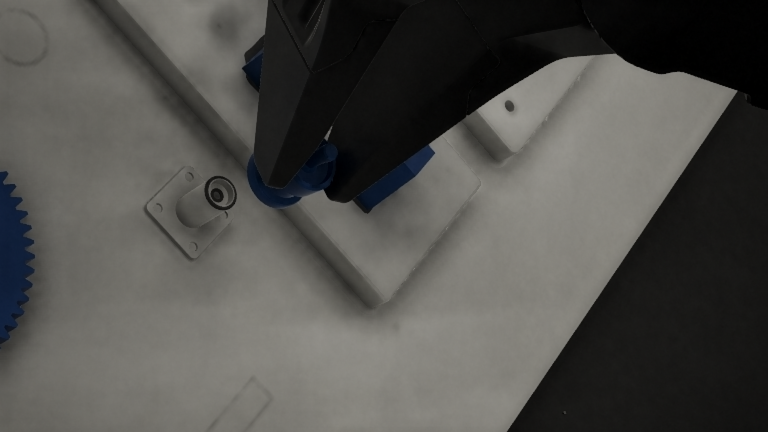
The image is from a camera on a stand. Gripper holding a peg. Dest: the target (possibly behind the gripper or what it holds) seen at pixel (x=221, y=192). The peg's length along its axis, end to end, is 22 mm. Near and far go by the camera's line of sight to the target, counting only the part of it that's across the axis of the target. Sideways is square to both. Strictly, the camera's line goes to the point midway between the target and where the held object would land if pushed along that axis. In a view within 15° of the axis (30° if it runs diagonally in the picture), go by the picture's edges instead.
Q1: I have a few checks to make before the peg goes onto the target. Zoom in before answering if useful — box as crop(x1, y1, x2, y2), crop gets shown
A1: crop(150, 90, 370, 310)
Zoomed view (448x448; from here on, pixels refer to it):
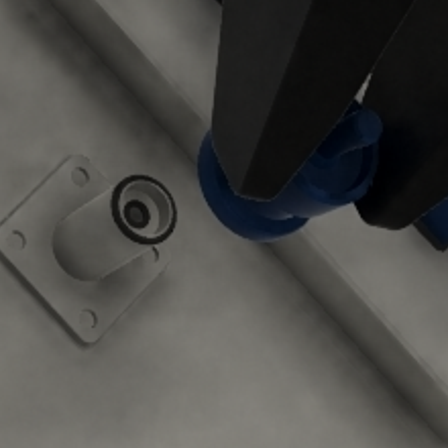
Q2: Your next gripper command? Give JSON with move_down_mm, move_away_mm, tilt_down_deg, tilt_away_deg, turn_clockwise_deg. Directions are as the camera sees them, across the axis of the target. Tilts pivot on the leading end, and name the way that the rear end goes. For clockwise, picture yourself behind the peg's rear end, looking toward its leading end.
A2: {"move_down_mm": -3.2, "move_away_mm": 2.9, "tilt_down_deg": -4, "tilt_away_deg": -1, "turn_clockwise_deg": 0}
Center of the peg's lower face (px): x=251, y=177
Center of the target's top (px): x=146, y=208
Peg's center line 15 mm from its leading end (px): x=330, y=142
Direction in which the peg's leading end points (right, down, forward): [-0.60, 0.22, 0.77]
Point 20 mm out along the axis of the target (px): x=232, y=154
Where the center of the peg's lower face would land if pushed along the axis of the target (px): x=142, y=244
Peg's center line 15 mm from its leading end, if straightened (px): x=324, y=133
